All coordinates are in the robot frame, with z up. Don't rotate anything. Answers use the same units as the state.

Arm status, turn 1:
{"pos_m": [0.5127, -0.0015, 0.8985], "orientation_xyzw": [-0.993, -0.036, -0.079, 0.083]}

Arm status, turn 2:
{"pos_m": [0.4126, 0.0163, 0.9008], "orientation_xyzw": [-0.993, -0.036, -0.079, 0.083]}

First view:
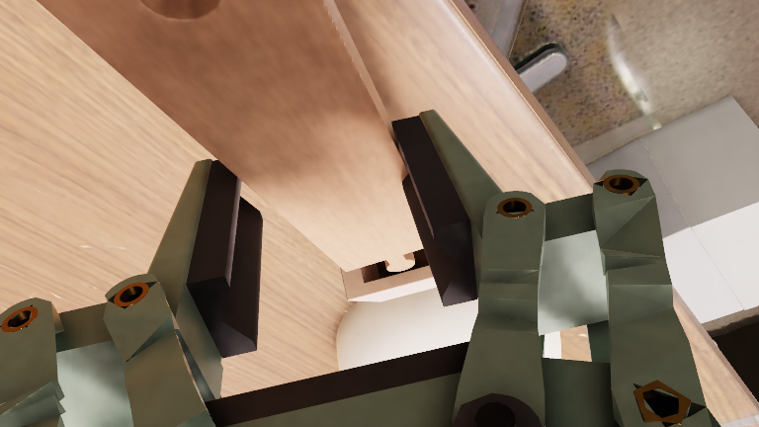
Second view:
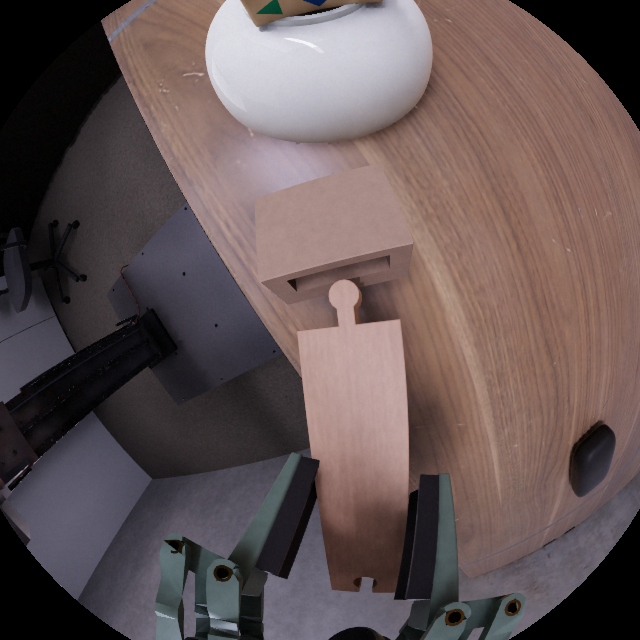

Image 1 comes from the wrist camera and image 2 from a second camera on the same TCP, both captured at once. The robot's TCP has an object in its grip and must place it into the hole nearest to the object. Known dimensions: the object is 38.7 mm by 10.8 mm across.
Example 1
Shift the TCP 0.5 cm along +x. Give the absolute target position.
[0.4176, 0.0163, 0.9008]
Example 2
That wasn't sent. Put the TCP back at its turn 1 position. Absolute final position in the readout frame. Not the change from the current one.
[0.5127, -0.0015, 0.8985]
